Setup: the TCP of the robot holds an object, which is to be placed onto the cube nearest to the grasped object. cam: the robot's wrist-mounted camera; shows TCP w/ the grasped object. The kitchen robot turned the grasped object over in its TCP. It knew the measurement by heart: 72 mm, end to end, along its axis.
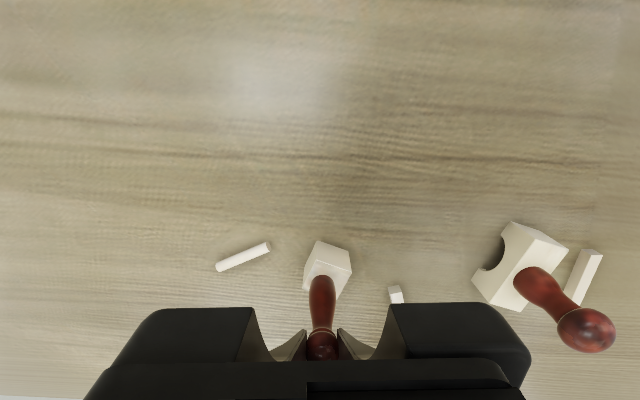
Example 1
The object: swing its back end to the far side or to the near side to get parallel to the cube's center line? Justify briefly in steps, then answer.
Leading end at [322, 285]
50 mm back along its center line: [322, 332]
If it were straight, that would be at [323, 343]
The difference has a component of 9.8 px to the near side
At about 1.3 px/mm, that's 9.8 / 1.3 = 7.5 mm
Its back end leans asin(7.5 / 50) = 9° that way, so its leading end points to the far side
Answer: Far side
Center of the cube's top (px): [326, 281]
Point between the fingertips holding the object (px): [320, 335]
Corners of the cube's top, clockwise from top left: [316, 260], [352, 272], [336, 301], [301, 289]
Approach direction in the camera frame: [0.00, -0.38, 0.93]
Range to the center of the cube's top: 21.4 cm
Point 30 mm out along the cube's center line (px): [327, 311]
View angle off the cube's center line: 39 degrees
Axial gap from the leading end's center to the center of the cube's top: 3.2 mm
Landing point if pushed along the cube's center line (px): [322, 282]
